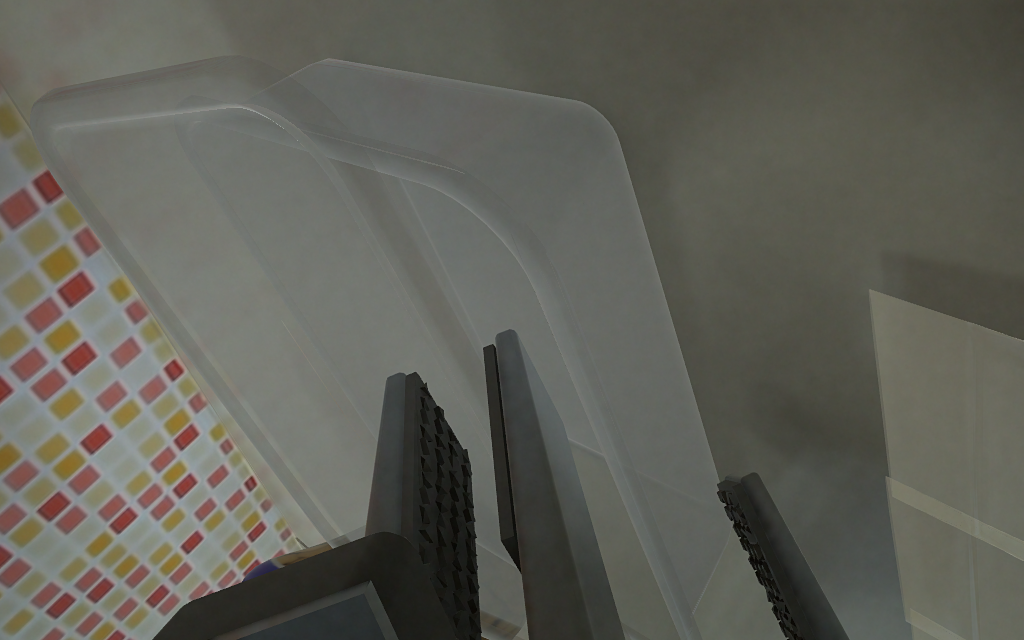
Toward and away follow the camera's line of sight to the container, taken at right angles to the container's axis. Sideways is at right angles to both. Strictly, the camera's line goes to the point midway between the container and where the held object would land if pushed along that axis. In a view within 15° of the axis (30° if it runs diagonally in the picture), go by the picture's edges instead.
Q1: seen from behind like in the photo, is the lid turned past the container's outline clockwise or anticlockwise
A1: anticlockwise

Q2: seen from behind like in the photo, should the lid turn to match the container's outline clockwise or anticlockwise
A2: clockwise

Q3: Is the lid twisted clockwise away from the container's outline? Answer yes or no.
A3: No

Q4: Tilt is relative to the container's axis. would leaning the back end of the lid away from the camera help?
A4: yes

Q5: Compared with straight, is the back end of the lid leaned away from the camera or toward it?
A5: Toward the camera

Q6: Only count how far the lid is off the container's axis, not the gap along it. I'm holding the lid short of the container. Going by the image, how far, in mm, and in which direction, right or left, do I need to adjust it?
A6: 20.0 mm, right
